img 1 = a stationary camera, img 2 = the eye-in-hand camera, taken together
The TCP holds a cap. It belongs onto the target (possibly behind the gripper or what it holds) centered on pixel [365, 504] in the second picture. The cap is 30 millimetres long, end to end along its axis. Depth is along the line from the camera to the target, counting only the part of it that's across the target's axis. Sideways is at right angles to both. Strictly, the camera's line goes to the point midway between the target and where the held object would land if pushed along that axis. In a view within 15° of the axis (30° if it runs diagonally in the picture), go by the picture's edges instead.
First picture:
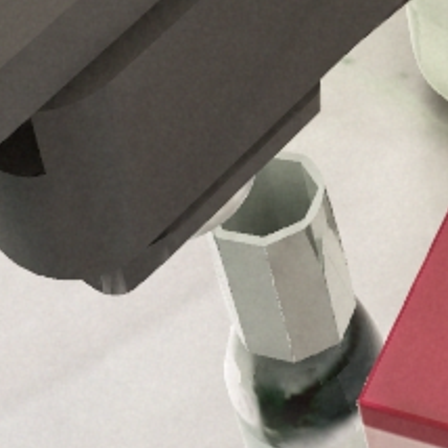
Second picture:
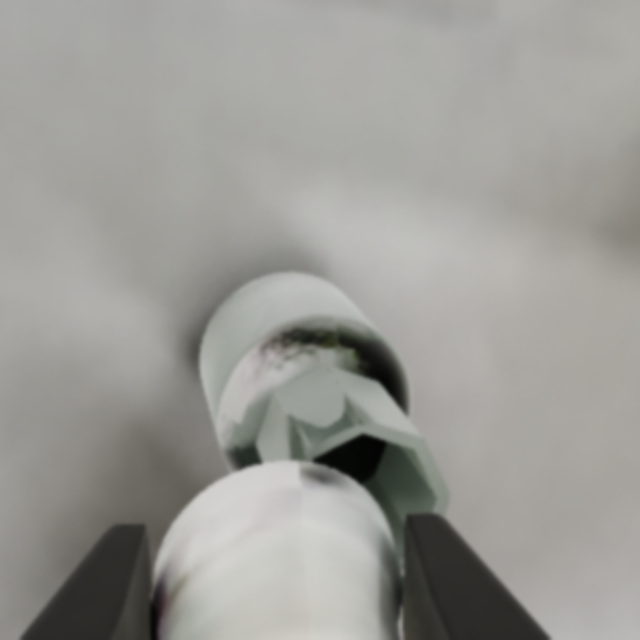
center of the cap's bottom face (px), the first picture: (178, 170)
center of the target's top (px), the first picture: (261, 195)
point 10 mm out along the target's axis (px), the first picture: (247, 140)
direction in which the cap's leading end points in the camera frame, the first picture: [0.28, 0.65, 0.71]
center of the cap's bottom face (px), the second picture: (273, 568)
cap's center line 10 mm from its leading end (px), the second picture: (276, 625)
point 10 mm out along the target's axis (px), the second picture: (385, 540)
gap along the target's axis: 14.1 mm
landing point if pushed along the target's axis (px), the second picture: (257, 514)
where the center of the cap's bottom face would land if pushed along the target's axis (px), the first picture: (201, 248)

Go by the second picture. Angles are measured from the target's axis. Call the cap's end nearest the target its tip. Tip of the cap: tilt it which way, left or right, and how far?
7° to the left

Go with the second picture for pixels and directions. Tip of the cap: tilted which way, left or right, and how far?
7° to the right

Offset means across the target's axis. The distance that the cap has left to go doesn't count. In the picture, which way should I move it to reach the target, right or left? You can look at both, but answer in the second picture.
right

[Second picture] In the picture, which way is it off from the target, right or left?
left

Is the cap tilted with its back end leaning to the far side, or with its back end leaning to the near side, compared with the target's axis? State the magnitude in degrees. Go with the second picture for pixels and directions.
far side, 3 degrees

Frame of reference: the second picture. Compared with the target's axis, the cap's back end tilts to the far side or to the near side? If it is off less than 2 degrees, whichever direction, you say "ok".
far side
